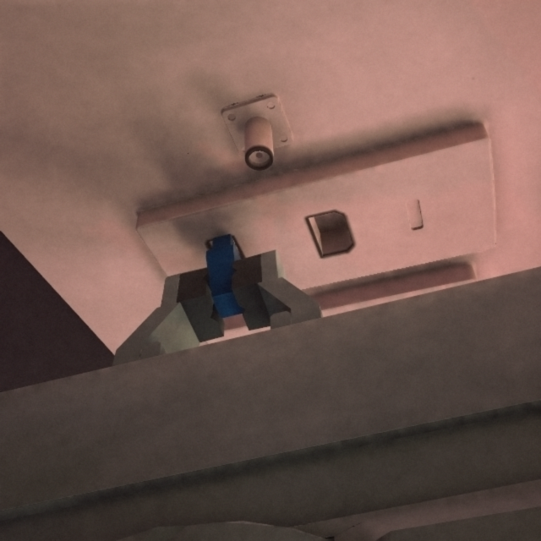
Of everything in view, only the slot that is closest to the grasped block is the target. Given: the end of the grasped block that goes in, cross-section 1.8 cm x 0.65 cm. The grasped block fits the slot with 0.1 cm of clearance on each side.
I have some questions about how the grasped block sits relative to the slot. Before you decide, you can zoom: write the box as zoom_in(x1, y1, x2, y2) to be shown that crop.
zoom_in(160, 210, 350, 400)
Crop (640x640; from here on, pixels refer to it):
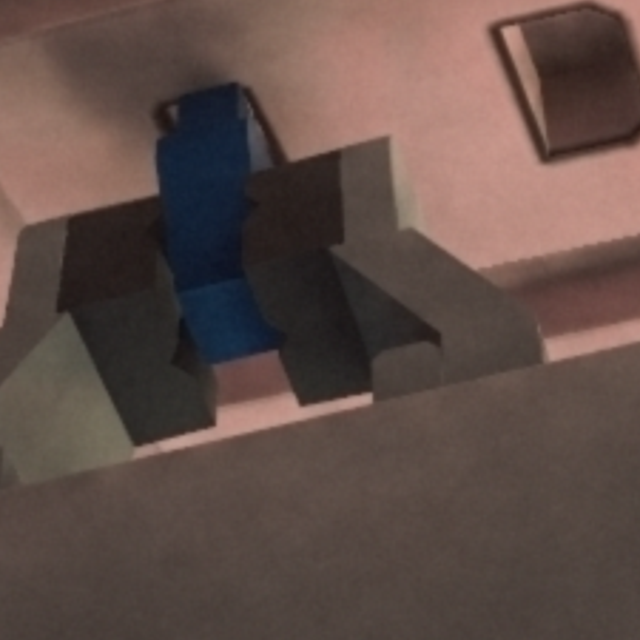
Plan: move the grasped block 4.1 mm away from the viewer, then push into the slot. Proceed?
Not yet. Tilt the grasped block's tail end 11° away from the viewer, pivoting on its leading end. Then make that move, and push it straight in.
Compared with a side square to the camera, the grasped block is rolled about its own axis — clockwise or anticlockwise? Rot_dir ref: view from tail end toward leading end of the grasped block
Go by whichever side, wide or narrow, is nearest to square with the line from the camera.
Anticlockwise
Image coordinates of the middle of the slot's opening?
(236, 163)
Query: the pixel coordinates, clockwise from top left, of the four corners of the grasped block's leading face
(178, 96), (237, 79), (293, 211), (236, 227)
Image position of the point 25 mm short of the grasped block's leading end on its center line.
(234, 313)
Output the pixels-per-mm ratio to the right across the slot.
9.5
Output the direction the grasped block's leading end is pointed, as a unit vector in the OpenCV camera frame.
[-0.04, -0.61, 0.79]
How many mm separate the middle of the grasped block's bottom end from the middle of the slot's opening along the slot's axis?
2.7 mm
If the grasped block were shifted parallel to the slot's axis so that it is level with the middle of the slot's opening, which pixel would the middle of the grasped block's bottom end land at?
(237, 136)
